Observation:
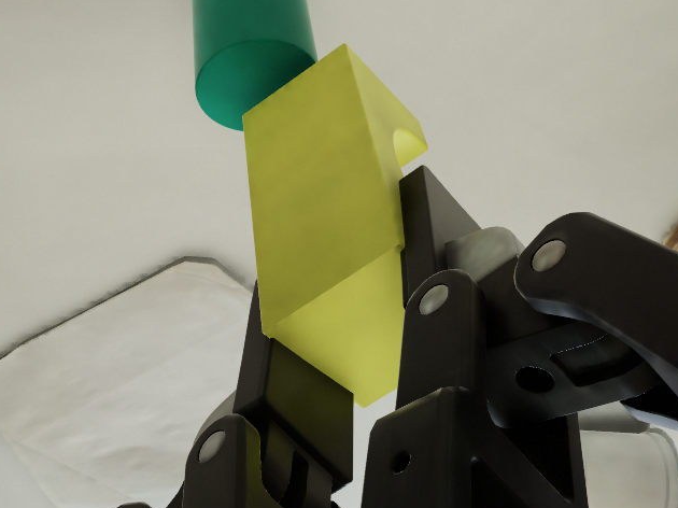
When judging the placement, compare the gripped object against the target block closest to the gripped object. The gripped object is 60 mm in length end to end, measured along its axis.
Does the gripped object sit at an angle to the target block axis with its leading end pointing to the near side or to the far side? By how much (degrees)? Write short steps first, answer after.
Leading end at (332, 118)
50 mm back along its center line: (369, 286)
If it were straight, that would be at (368, 308)
The difference has a component of 20.4 px to the near side
At about 3.25 px/mm, that's 20.4 / 3.25 = 6.3 mm
Its tail end leans asin(6.3 / 50) = 7° that way, so its leading end points to the far side
Final answer: 7° to the far side

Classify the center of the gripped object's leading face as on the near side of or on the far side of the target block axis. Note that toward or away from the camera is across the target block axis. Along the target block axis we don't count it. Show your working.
Leading end at (332, 118), target block at (259, 88)
Gap along the axis ≈ 8.0 mm
Pushed straight on, it lands at (327, 94)
Its miss has a component of 16.7 px to the far side
Scale that way ≈ 3.21 px/mm
Offset = 16.7 / 3.21 = 5.2 mm
Final answer: far side

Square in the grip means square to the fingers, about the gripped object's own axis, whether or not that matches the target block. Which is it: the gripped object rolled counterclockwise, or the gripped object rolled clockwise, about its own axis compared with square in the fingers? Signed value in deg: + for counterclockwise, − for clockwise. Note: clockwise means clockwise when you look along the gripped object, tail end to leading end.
-2

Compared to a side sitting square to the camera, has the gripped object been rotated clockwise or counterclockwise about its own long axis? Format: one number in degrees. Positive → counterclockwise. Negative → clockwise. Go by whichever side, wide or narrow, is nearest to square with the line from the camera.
+27

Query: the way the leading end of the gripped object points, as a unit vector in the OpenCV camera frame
[-0.15, -0.51, 0.85]
